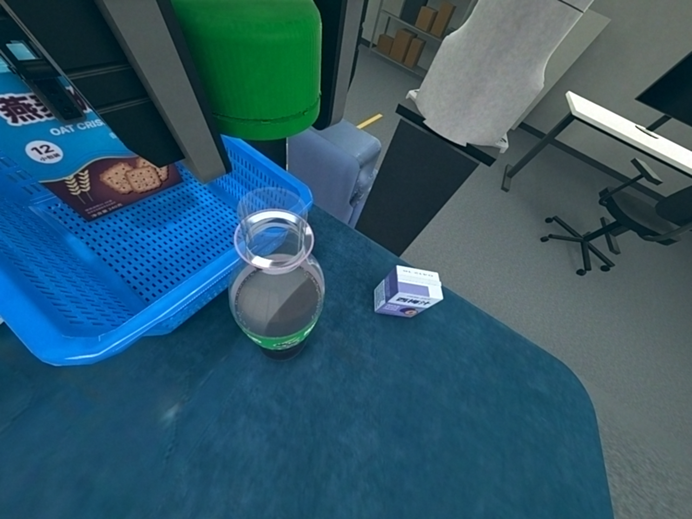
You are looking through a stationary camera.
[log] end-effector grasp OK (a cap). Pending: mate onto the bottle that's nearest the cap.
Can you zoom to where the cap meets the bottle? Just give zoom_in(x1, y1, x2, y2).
zoom_in(50, 0, 370, 320)
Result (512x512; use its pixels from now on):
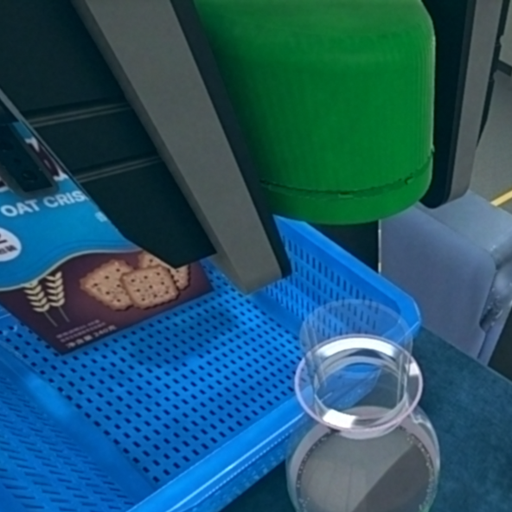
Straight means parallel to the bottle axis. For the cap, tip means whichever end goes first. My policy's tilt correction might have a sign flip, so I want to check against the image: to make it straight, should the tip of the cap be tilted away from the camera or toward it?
The tip should be tilted toward the camera.
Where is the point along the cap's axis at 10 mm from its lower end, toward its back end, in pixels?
(311, 69)
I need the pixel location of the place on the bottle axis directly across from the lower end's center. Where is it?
(346, 174)
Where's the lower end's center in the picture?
(329, 160)
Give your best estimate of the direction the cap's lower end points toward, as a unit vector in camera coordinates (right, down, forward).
[-0.17, 0.45, 0.88]
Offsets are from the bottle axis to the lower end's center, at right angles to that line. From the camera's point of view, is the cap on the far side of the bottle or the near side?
The far side
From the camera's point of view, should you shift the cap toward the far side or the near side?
The near side
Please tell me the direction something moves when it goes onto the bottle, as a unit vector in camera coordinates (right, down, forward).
[-0.24, 0.51, 0.83]
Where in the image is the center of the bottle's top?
(358, 336)
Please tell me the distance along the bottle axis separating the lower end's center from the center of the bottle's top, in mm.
33.9
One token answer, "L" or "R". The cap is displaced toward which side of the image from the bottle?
L
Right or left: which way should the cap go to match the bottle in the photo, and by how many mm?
Right, 2.2 mm
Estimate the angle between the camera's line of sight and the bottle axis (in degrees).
44
